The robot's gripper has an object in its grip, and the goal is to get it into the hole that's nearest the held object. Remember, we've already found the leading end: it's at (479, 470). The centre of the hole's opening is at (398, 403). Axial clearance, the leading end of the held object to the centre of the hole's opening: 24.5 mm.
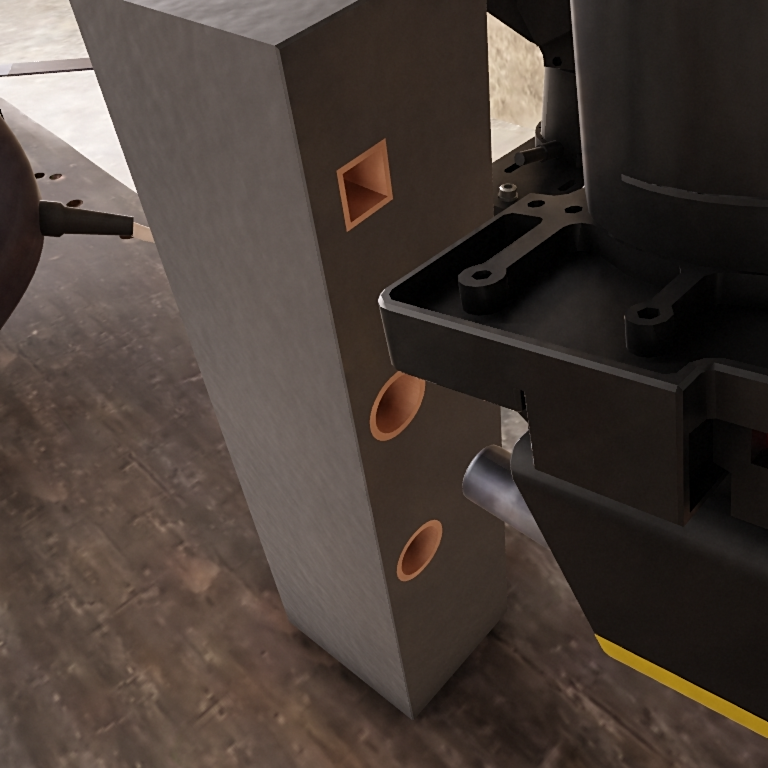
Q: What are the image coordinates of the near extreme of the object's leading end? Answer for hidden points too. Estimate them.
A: (467, 464)

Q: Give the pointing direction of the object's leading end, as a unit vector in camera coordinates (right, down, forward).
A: [-0.75, -0.42, 0.52]

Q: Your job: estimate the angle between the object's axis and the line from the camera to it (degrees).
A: 67°

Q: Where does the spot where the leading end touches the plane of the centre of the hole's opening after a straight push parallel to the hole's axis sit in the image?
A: (398, 423)

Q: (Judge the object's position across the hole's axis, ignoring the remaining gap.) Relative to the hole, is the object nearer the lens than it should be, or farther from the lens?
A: Farther

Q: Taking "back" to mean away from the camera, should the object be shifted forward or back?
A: forward

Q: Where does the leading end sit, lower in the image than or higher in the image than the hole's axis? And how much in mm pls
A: Lower, 4.2 mm

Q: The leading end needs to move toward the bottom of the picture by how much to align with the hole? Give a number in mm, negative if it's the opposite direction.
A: -4.2

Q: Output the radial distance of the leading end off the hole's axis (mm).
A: 6.2 mm

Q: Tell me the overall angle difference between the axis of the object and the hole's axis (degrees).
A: 1°
